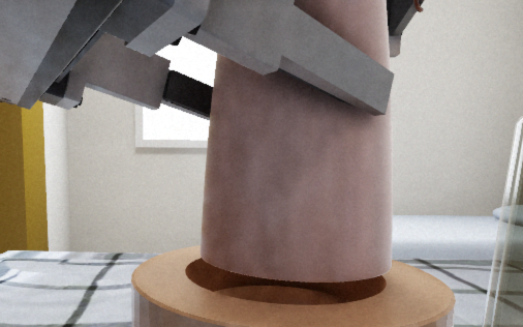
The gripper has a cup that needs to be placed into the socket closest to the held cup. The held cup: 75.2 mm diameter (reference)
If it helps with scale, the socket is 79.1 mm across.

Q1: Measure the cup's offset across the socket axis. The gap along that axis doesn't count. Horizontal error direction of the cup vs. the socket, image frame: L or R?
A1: R
